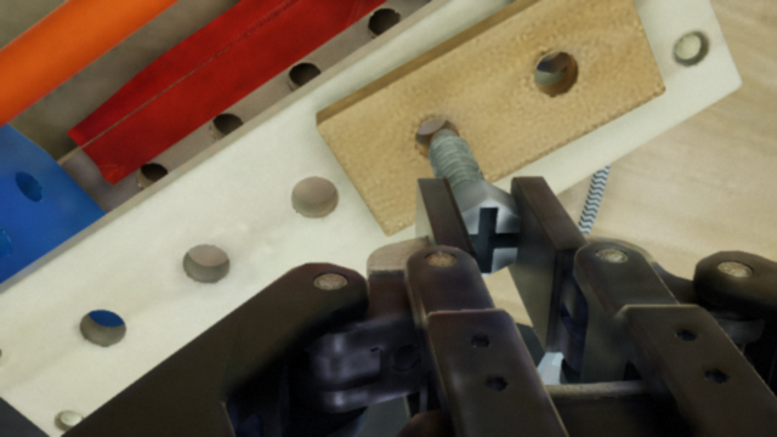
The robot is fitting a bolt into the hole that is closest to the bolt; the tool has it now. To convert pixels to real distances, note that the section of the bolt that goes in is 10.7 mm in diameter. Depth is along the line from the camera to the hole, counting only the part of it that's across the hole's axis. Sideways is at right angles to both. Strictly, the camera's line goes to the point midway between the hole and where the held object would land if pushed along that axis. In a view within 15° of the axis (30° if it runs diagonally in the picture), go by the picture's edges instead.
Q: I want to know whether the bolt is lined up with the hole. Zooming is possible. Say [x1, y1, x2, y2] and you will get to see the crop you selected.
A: [380, 100, 520, 240]
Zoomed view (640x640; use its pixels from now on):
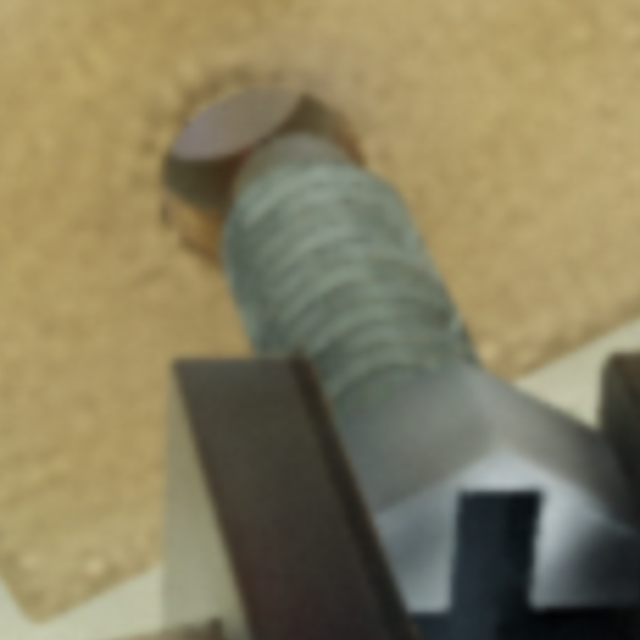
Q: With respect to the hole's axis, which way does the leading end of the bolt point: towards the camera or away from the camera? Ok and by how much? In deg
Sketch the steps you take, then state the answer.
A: Leading end at [293, 187]
30 mm back along its center line: [394, 428]
If it were straight, that would be at [393, 420]
The difference has a component of 7.8 px away from the camera
At about 16.92 px/mm, that's 7.8 / 16.92 = 0.5 mm
Its back end leans asin(0.5 / 30) = 1° that way, so its leading end points towards the camera
So: towards, 1°
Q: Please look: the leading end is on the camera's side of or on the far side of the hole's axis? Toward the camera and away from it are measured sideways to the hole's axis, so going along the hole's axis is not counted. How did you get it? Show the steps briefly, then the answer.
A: Leading end at [293, 187], hole at [262, 182]
Gap along the axis ≈ 7.8 mm
Pushed straight in, it lands at [270, 136]
Its miss has a component of 39.9 px towards the camera
Scale that way ≈ 14.97 px/mm
Offset = 39.9 / 14.97 = 2.7 mm
So: camera's side
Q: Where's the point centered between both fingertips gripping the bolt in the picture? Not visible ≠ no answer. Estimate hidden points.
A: [444, 545]
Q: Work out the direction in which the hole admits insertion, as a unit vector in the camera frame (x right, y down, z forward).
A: [-0.11, -0.48, 0.87]
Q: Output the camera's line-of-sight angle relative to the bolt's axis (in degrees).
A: 27°
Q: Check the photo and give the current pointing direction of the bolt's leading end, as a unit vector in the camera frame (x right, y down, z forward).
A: [-0.11, -0.50, 0.86]
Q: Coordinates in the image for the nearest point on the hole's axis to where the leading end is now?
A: [284, 235]
